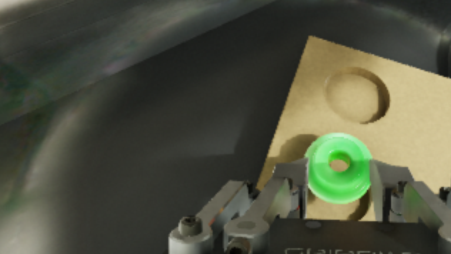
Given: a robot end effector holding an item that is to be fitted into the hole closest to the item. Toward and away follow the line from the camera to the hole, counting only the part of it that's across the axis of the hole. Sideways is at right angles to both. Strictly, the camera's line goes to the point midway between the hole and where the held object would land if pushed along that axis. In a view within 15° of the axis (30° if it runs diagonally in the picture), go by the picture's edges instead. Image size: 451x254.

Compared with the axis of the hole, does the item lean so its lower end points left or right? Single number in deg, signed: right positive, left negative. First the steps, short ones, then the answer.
Lower end at (338, 169)
10 mm back along its center line: (338, 162)
If it were straight, that would be at (342, 160)
The difference has a component of 2.3 px left
At about 2.22 px/mm, that's 2.3 / 2.22 = 1.0 mm
Its back end leans asin(1.0 / 10) = 6° that way, so its lower end points right
Final answer: +6
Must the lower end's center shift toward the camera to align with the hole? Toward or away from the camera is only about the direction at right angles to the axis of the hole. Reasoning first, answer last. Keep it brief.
Lower end at (338, 169), hole at (335, 186)
Gap along the axis ≈ 13.1 mm
Pushed straight in, it lands at (332, 181)
Its miss has a component of 3.4 px away from the camera
Scale that way ≈ 1.85 px/mm
Offset = 3.4 / 1.85 = 1.8 mm
Final answer: Yes
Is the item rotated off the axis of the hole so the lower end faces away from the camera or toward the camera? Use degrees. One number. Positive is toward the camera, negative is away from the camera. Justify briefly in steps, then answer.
Lower end at (338, 169)
10 mm back along its center line: (338, 162)
If it were straight, that would be at (342, 160)
The difference has a component of 3.7 px toward the camera
At about 1.92 px/mm, that's 3.7 / 1.92 = 1.9 mm
Its back end leans asin(1.9 / 10) = 11° that way, so its lower end points away from the camera
Final answer: -11
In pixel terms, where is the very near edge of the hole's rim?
(318, 220)
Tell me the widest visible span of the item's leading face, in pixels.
70 px
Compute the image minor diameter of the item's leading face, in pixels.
67 px
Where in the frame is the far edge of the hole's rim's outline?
(350, 155)
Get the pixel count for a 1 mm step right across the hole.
2.1
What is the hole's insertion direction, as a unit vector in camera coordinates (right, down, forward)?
[-0.15, 0.62, 0.77]
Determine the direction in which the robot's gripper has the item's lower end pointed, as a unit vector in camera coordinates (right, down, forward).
[0.04, 0.53, 0.85]
